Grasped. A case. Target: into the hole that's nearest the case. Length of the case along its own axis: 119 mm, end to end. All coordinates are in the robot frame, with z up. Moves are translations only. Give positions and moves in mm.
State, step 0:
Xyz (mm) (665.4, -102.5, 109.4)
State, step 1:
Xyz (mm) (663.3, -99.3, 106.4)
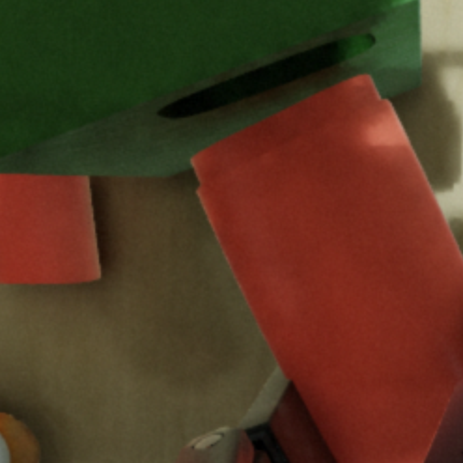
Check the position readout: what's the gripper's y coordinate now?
-99.3
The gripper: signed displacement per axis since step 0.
(-2.1, 3.2, -3.0)
